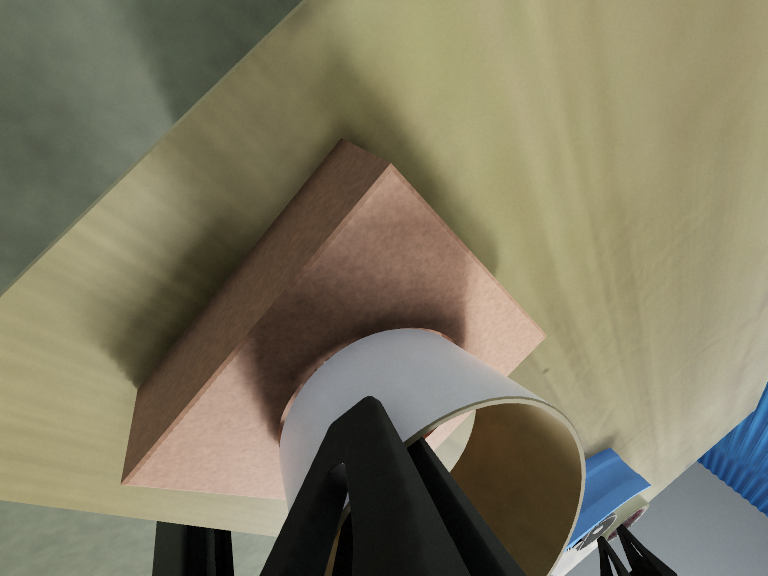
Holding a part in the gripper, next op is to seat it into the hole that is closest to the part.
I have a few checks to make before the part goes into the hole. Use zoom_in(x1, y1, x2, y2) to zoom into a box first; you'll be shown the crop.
zoom_in(200, 176, 600, 576)
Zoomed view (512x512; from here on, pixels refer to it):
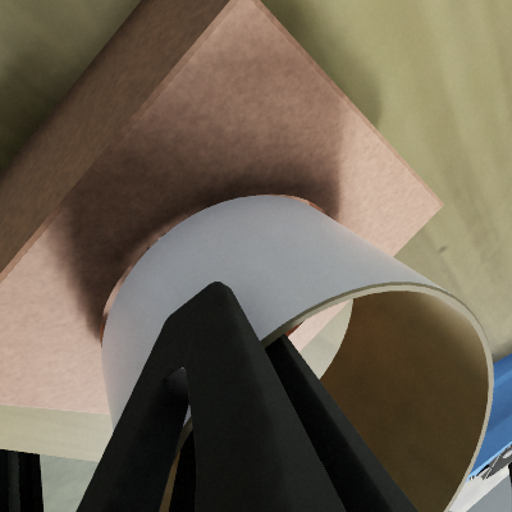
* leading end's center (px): (244, 327)
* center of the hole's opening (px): (231, 299)
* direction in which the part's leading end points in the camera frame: [-0.39, -0.22, 0.89]
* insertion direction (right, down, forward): [-0.41, -0.49, 0.77]
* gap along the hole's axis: 13 mm
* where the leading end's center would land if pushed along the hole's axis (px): (226, 293)
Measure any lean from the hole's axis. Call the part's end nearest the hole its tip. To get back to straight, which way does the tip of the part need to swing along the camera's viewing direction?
Toward the camera
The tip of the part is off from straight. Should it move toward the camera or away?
toward
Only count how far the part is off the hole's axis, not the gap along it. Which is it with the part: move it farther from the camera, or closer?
Move it farther from the camera, 4 mm.
